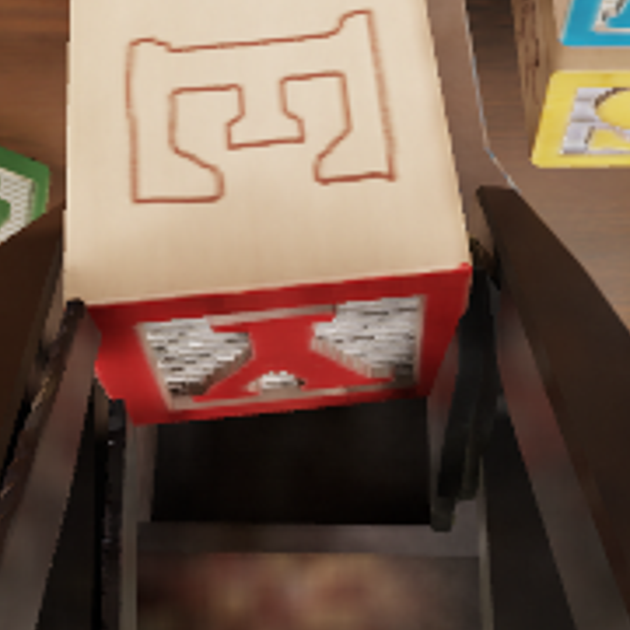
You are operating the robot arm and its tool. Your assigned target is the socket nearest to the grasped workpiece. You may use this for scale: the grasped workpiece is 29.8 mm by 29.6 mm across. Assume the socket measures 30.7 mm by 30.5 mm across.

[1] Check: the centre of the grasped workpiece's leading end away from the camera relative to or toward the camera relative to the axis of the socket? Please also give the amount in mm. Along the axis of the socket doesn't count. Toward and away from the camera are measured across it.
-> 6.6 mm away
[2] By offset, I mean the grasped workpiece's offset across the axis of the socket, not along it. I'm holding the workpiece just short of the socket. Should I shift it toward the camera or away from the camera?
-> I should shift it toward the camera.
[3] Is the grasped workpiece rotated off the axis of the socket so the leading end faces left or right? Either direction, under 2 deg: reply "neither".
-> neither
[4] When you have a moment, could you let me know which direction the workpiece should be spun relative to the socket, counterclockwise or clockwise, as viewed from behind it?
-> Clockwise
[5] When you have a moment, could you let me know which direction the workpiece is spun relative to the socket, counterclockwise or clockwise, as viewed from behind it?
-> Counterclockwise
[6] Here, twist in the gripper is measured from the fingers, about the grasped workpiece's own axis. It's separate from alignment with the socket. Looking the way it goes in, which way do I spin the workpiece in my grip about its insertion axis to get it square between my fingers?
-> Clockwise
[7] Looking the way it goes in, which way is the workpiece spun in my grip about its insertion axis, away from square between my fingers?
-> Counterclockwise
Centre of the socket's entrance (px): (291, 352)
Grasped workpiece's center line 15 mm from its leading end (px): (265, 182)
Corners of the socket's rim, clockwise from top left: (150, 204), (438, 204), (456, 526), (122, 521)
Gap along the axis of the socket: 10.0 mm
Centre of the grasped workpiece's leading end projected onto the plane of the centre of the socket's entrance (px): (280, 287)
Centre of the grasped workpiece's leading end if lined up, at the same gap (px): (286, 317)
